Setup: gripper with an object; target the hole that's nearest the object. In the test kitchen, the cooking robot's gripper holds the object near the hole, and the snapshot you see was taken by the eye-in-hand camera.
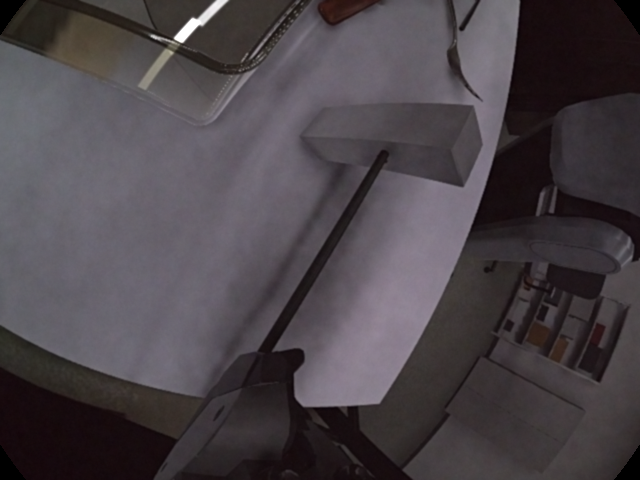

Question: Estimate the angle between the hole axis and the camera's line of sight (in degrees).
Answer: 61
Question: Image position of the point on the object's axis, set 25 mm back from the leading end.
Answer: (355,201)
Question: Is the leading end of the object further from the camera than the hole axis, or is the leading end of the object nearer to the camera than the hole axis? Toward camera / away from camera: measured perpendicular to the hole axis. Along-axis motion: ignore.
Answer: Nearer
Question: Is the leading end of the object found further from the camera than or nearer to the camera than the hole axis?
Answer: Nearer
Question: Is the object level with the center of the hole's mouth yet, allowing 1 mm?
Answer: Yes
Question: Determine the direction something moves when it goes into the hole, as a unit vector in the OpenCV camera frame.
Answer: [0.57, -0.82, 0.11]
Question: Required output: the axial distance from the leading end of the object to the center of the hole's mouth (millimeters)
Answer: 0.3
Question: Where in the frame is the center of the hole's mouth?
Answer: (382,158)
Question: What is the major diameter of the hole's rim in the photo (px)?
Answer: 13
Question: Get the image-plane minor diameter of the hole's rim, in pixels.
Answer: 6
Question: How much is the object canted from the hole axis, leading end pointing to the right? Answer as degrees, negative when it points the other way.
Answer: -3
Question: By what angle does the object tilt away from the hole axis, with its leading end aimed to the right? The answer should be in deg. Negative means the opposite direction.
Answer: -3
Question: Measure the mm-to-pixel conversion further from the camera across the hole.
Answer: 1.1
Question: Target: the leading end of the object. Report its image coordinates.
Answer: (385,151)
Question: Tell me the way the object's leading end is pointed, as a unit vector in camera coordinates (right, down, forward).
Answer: [0.52, -0.85, 0.11]
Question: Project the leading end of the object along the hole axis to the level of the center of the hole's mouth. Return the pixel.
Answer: (386,150)
